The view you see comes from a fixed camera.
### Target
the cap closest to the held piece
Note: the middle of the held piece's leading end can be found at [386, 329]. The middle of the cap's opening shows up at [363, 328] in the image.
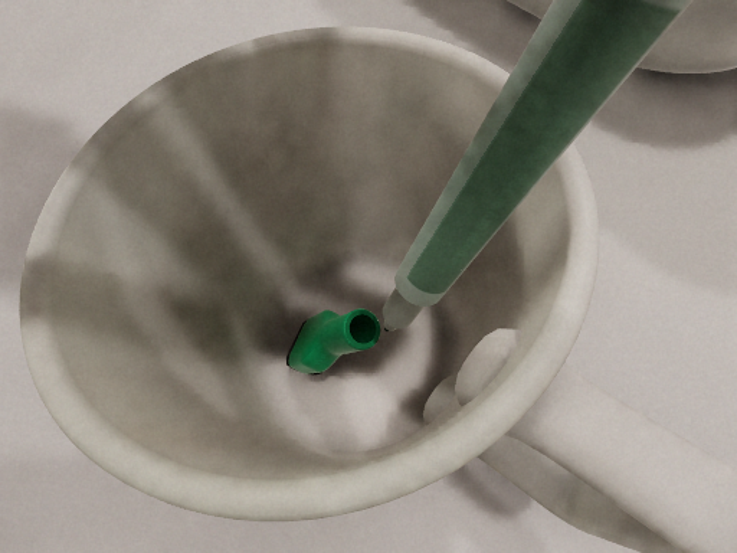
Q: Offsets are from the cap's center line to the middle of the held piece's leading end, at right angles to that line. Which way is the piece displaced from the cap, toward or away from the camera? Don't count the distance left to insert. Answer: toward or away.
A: away
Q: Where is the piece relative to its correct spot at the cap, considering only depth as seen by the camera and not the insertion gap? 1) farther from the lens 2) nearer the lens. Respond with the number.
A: 1
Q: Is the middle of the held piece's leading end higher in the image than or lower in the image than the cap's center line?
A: lower
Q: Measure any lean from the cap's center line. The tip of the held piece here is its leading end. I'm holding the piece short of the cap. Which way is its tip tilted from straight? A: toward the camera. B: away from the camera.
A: B
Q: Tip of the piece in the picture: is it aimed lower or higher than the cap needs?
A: lower
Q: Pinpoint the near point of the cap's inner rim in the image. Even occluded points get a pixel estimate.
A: [349, 332]
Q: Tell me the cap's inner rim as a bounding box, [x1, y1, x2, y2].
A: [349, 314, 376, 343]
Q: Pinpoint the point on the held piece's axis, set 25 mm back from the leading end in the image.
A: [426, 273]
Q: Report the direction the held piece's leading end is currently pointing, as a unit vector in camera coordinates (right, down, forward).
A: [-0.26, 0.52, 0.82]
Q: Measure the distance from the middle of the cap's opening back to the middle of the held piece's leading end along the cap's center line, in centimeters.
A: 0.71
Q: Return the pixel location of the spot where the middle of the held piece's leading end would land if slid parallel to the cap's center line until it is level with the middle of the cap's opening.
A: [373, 333]
